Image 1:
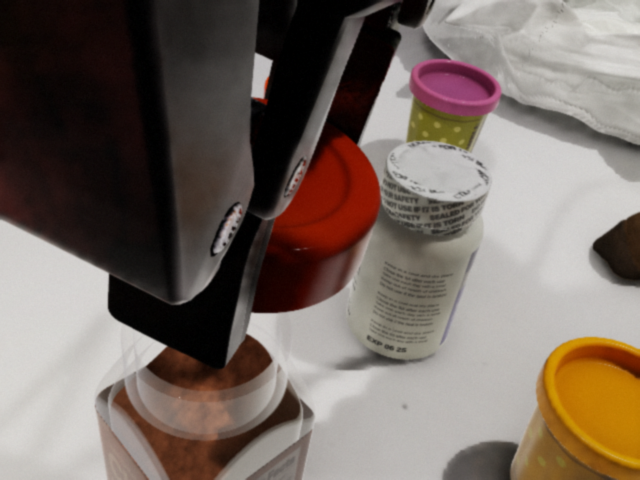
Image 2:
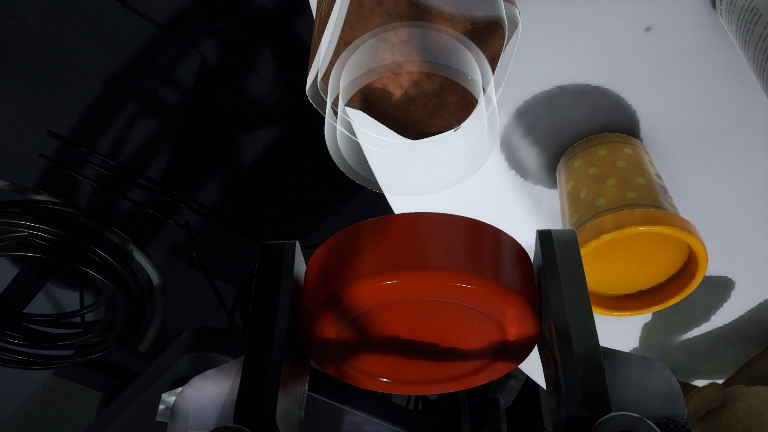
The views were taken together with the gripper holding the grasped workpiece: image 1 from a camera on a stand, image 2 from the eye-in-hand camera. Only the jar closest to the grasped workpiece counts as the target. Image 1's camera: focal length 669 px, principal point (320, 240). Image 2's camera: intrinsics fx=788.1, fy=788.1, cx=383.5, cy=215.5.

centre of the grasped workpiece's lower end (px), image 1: (250, 221)
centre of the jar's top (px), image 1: (208, 329)
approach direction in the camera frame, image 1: [-0.13, 0.74, 0.66]
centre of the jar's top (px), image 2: (411, 134)
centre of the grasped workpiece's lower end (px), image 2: (418, 281)
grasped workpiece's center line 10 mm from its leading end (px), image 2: (420, 326)
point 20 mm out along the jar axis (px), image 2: (413, 198)
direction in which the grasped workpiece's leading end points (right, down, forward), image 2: [0.00, -0.79, 0.62]
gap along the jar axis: 35 mm
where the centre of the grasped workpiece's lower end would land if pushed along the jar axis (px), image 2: (414, 162)
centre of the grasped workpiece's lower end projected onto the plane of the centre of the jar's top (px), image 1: (241, 341)
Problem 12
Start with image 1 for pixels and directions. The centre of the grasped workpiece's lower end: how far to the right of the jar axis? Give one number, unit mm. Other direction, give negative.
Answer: +7
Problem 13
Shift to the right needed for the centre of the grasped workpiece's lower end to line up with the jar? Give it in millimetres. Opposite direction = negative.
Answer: -7
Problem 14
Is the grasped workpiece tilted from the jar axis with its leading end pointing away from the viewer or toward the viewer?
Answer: away
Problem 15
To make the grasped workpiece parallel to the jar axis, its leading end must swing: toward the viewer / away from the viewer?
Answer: toward
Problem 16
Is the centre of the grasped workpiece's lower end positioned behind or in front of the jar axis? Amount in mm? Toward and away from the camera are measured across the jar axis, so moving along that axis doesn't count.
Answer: 3 mm in front
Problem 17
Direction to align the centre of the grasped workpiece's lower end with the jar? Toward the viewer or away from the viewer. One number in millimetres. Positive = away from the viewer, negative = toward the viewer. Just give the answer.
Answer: +3
